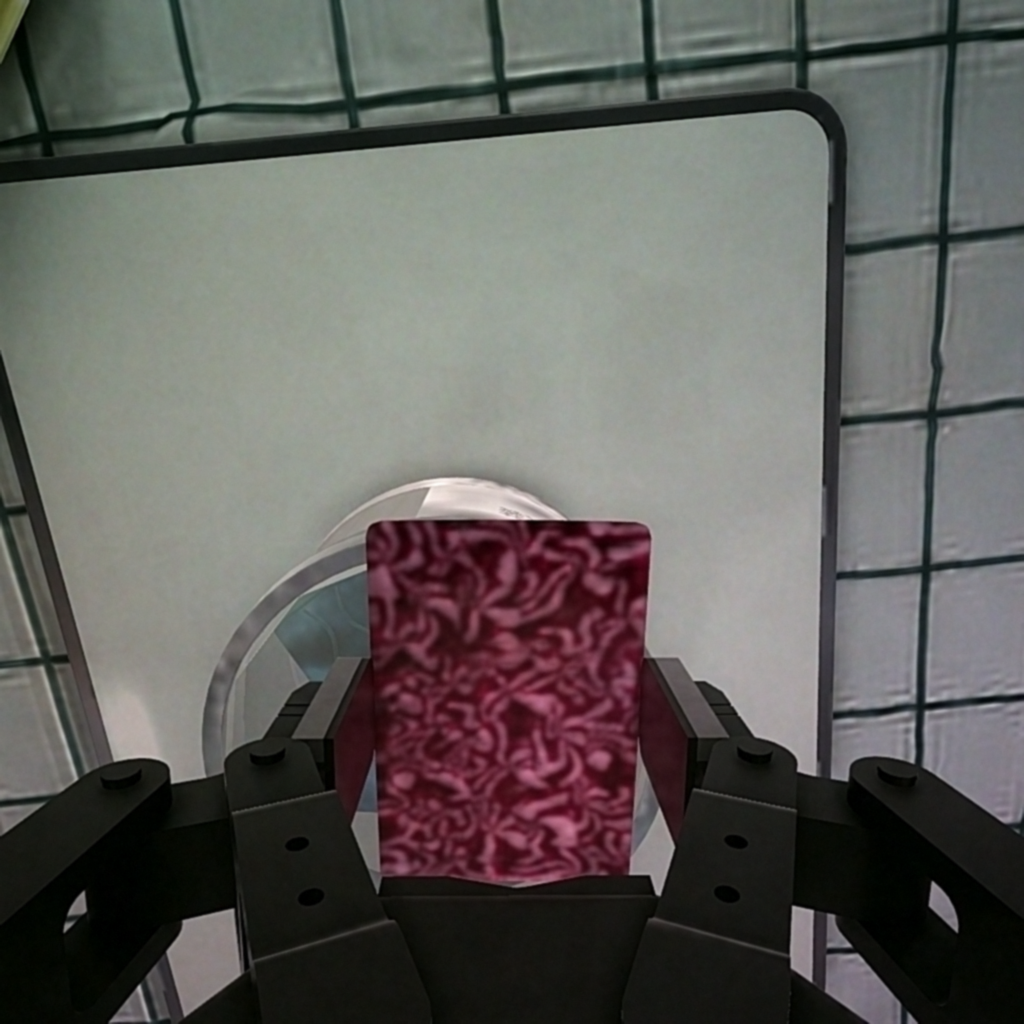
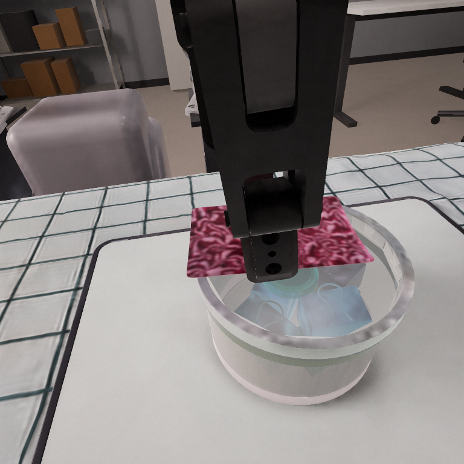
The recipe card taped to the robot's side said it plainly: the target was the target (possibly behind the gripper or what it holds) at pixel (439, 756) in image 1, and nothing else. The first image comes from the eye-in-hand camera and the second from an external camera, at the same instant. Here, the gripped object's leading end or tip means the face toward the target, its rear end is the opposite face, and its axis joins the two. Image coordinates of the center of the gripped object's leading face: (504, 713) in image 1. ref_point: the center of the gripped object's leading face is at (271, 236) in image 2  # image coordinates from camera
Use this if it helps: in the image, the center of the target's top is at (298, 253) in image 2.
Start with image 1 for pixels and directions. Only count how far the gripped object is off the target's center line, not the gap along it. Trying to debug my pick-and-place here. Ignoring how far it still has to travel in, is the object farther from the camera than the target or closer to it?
Closer
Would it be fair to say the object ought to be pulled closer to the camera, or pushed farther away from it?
pushed
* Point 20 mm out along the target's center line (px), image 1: (432, 816)
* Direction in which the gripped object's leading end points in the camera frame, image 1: [-0.02, -0.28, 0.96]
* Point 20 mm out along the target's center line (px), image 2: (301, 221)
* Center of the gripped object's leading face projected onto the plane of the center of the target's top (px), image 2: (271, 237)
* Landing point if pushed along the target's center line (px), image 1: (504, 710)
